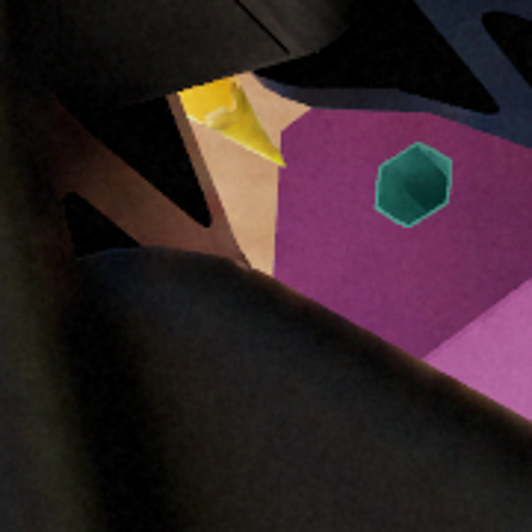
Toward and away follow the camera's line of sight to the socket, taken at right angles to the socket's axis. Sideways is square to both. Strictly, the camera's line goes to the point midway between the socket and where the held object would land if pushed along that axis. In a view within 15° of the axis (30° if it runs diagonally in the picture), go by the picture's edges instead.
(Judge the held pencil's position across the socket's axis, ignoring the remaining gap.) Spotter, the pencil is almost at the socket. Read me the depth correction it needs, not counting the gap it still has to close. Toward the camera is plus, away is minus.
+3.6 mm
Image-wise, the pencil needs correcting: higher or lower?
Higher
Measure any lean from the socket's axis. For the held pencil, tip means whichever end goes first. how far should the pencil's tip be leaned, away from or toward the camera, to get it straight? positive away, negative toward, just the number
+2°
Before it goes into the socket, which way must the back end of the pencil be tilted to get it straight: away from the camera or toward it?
The back end must be tilted 2° toward the camera.
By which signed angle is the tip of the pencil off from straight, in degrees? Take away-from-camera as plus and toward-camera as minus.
-2°
